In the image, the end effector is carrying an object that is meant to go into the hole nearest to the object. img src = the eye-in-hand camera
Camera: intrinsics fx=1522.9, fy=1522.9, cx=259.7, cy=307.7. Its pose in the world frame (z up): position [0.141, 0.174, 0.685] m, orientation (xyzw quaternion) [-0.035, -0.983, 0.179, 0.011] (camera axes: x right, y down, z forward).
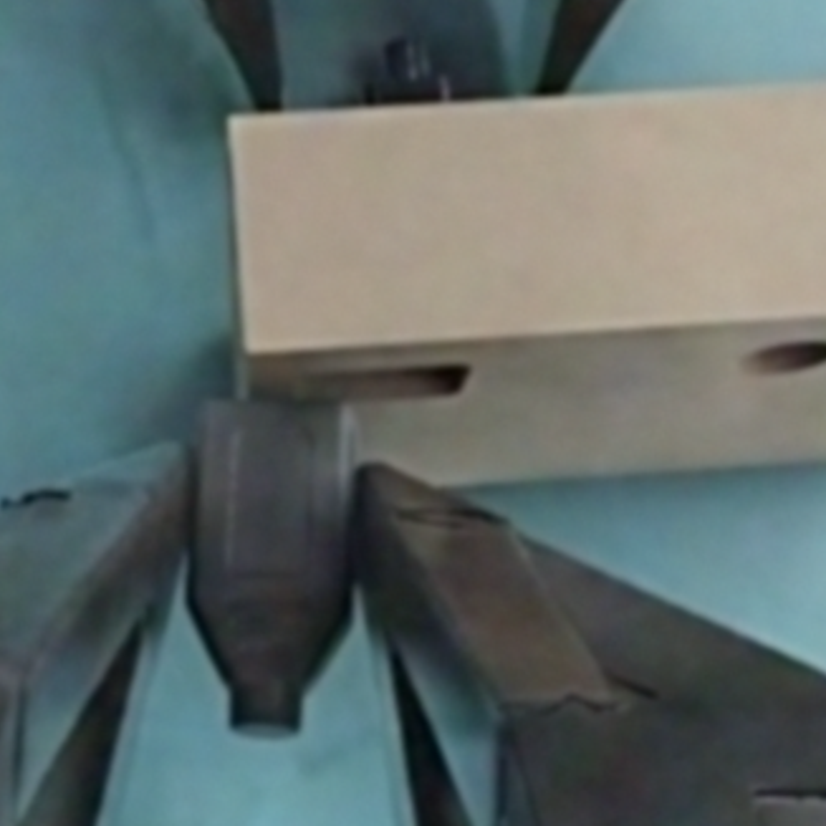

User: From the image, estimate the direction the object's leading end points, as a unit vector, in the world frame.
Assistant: [-0.12, -0.99, -0.12]

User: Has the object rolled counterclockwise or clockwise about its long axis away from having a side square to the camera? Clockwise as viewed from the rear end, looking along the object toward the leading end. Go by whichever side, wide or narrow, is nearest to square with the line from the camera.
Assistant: counterclockwise

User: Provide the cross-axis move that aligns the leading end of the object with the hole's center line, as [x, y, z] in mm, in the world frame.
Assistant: [-11.1, 0.0, 3.7]

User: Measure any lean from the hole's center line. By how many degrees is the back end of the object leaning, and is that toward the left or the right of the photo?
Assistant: 6°, toward the left.

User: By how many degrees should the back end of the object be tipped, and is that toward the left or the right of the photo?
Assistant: 6°, toward the right.

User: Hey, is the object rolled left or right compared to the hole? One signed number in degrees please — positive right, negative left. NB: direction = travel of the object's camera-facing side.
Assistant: -6

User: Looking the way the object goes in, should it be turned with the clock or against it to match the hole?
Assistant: With it

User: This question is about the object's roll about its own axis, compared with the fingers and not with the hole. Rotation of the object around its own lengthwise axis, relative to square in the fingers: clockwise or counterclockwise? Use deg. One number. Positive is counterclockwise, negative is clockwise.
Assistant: 6

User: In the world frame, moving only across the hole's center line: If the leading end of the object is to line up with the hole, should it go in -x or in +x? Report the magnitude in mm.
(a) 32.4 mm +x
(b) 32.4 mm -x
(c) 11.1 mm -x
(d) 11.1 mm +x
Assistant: c

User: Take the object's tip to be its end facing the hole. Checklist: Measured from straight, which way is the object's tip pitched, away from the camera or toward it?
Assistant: The tip is pitched 7° away from the camera.

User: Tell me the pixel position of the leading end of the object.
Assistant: [279, 413]

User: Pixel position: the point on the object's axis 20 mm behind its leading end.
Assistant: [271, 587]

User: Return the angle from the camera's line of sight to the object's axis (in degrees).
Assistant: 67

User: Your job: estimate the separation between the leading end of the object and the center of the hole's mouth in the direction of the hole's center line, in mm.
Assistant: 1.3

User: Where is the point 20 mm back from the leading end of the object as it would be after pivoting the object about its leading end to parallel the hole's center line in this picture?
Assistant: [293, 592]

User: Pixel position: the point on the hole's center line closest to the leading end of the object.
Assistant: [380, 397]

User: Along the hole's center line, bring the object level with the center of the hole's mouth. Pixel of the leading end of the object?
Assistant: [278, 402]
